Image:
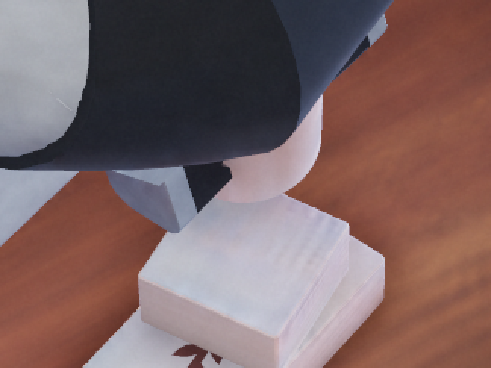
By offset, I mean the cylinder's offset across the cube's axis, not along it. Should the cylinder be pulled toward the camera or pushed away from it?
pulled

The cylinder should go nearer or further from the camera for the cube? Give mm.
Nearer, 15.8 mm.

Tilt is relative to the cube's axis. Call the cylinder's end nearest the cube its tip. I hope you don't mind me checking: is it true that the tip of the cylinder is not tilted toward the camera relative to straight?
Yes

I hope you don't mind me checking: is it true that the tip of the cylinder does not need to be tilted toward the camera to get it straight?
No

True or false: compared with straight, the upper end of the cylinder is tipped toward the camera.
True
